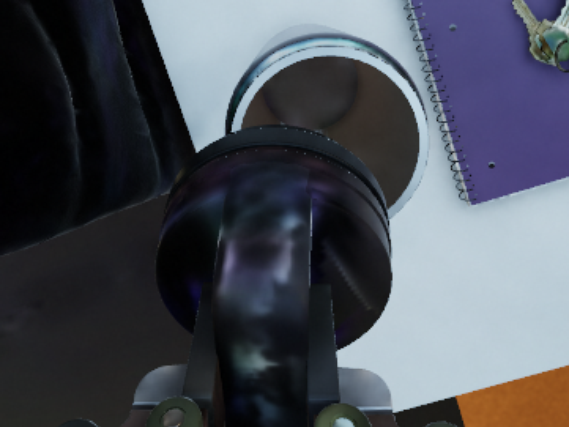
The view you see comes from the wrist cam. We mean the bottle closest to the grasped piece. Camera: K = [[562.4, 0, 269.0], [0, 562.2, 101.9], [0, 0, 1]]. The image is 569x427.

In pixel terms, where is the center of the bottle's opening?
[328, 145]
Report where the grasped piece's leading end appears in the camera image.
[277, 205]
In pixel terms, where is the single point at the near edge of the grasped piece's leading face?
[264, 124]
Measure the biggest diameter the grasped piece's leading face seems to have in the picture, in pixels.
190 px
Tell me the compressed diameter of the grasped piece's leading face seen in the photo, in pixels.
149 px
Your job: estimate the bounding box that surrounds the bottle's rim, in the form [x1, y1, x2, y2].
[239, 55, 418, 230]
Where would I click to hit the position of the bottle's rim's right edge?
[420, 136]
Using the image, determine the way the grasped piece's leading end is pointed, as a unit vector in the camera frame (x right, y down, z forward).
[0.06, -0.48, 0.88]
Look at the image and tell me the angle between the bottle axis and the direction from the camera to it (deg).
14 deg
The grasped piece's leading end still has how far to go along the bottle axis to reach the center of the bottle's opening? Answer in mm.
Can't tell exactly when looking along the axis: roughly 4 to 27 mm. A look from the side would help.
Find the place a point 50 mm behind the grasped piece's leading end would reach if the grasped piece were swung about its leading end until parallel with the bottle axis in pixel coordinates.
[274, 267]
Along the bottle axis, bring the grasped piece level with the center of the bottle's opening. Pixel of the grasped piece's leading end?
[278, 191]
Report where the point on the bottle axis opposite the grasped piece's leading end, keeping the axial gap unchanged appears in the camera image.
[332, 156]
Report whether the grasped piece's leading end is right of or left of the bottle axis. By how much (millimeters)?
left, 21.5 mm
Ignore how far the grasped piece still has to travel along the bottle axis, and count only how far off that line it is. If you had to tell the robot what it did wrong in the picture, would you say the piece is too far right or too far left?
I'd say it's too far left.
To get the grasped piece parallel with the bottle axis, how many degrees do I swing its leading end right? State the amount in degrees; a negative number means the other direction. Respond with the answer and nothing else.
-4
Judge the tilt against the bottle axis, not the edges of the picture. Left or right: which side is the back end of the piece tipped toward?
Left
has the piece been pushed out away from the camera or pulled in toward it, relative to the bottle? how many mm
pushed out away from the camera, 16.5 mm
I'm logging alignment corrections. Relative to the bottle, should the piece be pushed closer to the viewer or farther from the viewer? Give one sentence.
It should be pushed closer to the viewer.
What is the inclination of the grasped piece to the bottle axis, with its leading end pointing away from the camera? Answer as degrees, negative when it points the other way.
-19
